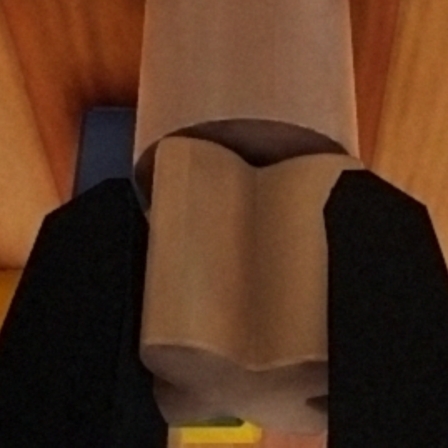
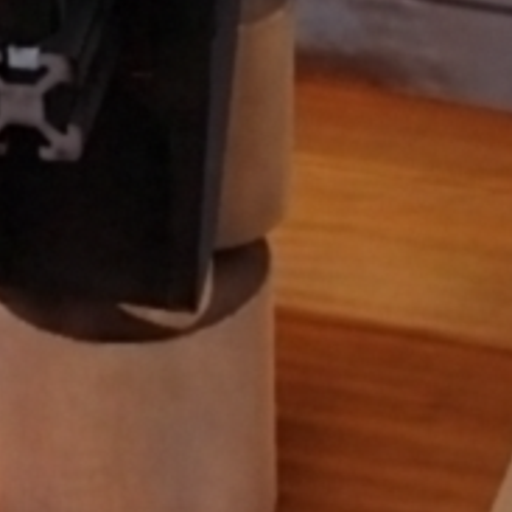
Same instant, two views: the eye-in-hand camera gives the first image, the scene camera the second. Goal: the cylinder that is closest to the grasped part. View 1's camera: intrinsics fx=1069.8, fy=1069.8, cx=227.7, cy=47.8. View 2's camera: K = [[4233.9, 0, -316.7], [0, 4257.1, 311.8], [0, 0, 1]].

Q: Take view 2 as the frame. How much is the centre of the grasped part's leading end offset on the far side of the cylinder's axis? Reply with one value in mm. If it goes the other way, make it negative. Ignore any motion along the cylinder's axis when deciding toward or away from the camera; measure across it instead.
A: -0.2
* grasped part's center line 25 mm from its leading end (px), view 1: x=241, y=393
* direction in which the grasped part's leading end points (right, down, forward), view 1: [0.03, -0.79, 0.61]
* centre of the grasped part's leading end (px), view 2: x=132, y=237
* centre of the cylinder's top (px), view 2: x=125, y=257
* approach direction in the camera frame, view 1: [0.02, -0.80, 0.59]
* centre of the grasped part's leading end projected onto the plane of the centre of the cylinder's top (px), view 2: x=132, y=258
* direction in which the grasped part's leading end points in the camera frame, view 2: [0.07, 0.82, 0.57]
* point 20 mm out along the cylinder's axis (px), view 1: x=244, y=332
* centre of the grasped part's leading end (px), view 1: x=245, y=195
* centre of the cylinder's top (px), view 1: x=246, y=180
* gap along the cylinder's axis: 2.5 mm
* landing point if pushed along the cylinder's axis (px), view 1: x=245, y=177
